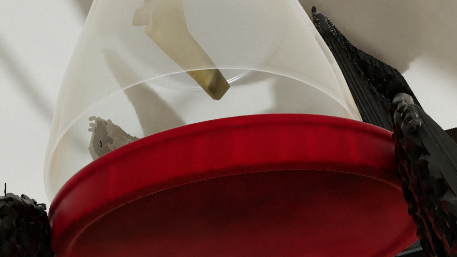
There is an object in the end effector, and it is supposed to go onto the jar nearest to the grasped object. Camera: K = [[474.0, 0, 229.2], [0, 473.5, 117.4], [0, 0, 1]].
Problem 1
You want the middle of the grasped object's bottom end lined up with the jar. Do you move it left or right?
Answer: left

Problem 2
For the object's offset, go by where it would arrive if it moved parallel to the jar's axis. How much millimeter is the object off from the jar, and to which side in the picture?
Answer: 6.8 mm to the right

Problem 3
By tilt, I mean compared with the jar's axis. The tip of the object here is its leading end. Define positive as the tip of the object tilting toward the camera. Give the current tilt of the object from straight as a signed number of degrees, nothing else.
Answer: 9

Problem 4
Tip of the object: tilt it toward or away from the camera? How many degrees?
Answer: Away, 9°

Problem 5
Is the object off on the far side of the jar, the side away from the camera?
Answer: Yes

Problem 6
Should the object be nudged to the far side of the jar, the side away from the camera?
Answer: No

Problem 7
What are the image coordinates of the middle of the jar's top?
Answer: [212, 189]

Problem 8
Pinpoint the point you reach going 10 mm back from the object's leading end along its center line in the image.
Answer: [245, 254]

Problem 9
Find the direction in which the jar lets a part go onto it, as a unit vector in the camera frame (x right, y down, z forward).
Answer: [-0.11, -0.71, 0.70]

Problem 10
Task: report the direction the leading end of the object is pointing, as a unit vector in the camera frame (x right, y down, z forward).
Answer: [-0.12, -0.81, 0.57]

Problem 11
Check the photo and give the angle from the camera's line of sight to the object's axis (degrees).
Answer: 67

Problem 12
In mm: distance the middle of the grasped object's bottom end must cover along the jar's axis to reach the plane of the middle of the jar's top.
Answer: 10.1 mm

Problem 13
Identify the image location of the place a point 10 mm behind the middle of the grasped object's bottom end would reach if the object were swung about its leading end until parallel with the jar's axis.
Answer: [246, 251]

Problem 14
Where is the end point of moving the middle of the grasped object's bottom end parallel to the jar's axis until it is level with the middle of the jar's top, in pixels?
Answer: [236, 188]

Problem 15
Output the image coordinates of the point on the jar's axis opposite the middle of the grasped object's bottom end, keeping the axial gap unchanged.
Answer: [215, 220]
